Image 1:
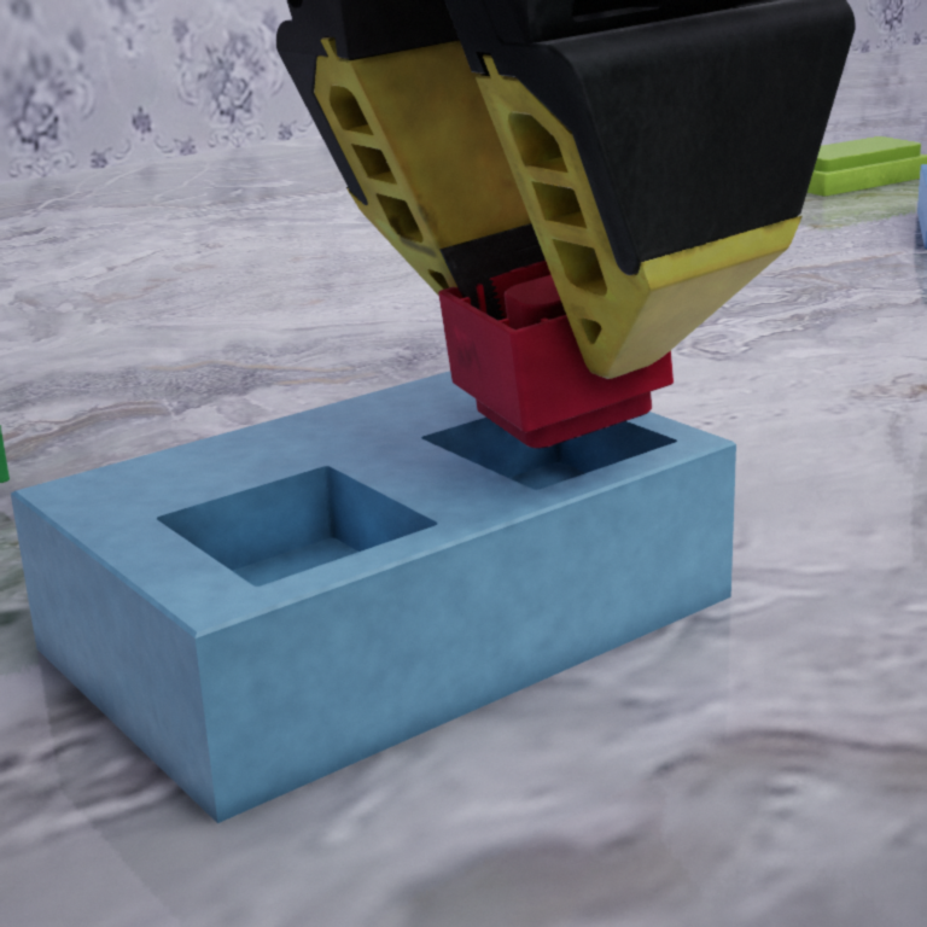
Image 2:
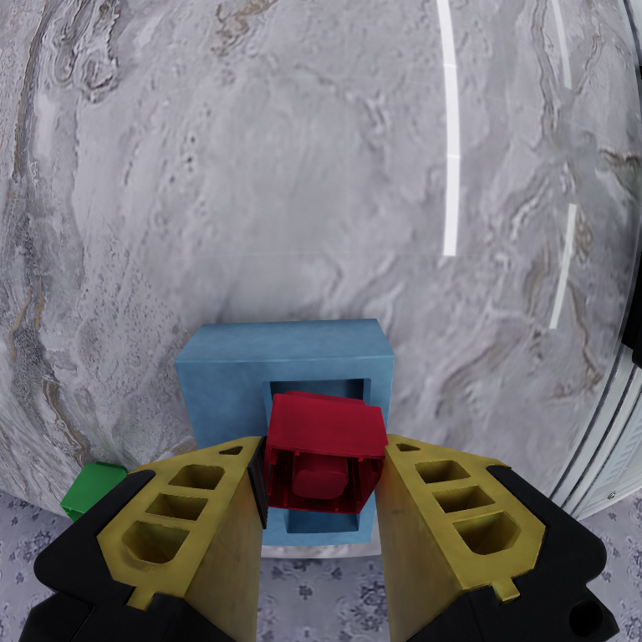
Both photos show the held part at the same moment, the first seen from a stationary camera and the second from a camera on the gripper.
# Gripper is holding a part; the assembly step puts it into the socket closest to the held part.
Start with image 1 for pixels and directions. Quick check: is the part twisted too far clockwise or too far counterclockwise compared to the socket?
clockwise

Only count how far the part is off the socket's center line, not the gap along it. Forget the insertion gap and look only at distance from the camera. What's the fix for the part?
Move it toward the camera.

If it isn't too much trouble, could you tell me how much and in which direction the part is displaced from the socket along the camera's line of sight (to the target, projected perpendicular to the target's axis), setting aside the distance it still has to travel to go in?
2 mm away from the camera

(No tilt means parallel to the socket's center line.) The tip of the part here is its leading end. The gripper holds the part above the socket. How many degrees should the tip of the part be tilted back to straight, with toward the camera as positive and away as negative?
+4°

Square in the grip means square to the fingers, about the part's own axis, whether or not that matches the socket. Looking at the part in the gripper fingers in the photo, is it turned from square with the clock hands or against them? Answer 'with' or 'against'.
with

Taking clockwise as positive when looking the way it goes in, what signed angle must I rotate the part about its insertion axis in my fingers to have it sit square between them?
-11°

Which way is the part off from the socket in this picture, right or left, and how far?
Right, 3 mm

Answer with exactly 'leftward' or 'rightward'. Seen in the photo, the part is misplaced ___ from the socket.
rightward

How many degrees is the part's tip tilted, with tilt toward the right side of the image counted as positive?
6°
